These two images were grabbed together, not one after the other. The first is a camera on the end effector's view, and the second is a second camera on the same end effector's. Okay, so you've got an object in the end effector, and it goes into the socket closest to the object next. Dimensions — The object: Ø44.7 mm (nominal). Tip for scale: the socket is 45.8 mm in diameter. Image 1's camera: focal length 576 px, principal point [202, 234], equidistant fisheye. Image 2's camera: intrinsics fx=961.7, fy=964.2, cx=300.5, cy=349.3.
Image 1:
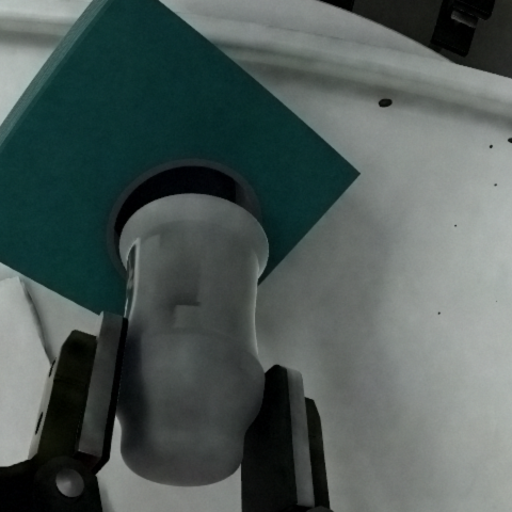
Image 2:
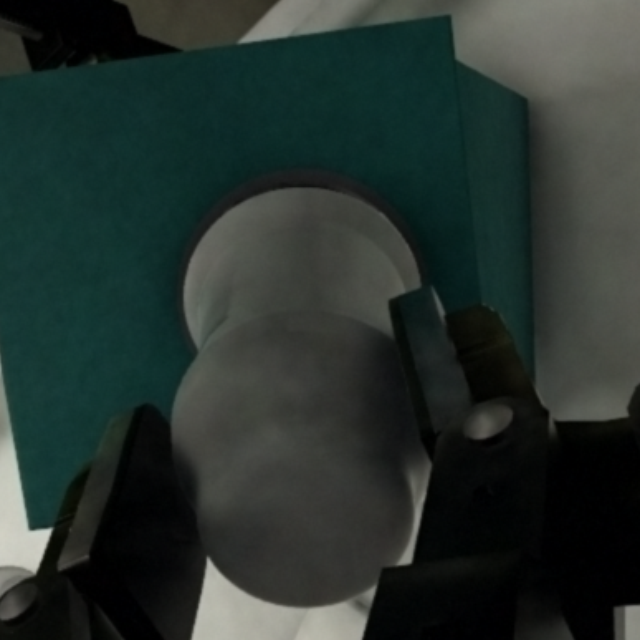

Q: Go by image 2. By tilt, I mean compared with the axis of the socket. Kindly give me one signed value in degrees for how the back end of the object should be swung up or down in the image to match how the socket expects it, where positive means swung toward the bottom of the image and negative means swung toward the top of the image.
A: -21°
